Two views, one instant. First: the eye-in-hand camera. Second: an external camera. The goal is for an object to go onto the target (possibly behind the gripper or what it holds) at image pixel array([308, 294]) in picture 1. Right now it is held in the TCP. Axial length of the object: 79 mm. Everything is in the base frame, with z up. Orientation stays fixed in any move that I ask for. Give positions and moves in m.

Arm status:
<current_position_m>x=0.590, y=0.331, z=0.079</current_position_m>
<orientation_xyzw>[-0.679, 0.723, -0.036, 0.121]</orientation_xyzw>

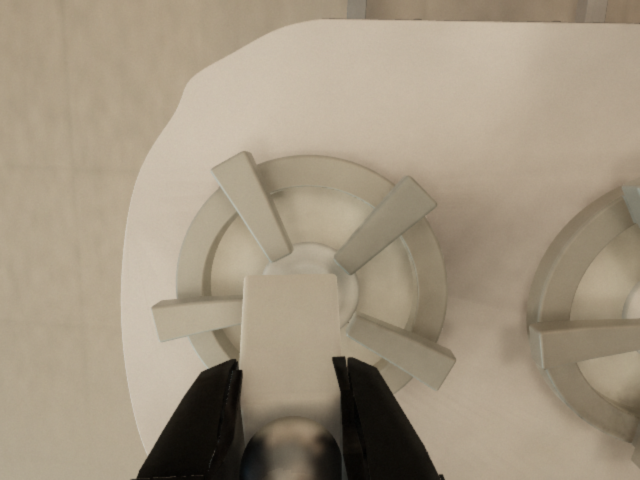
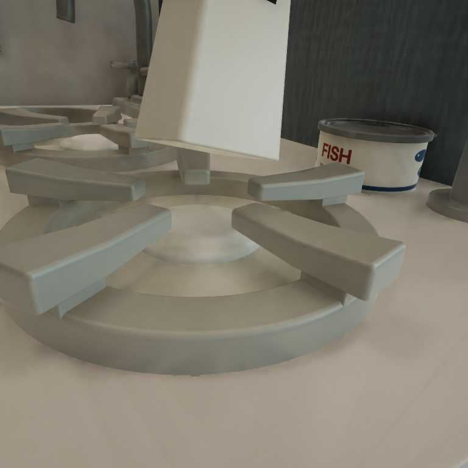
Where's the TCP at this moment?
x=0.590, y=0.331, z=0.079
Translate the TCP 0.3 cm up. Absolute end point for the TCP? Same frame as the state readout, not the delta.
x=0.590, y=0.331, z=0.082
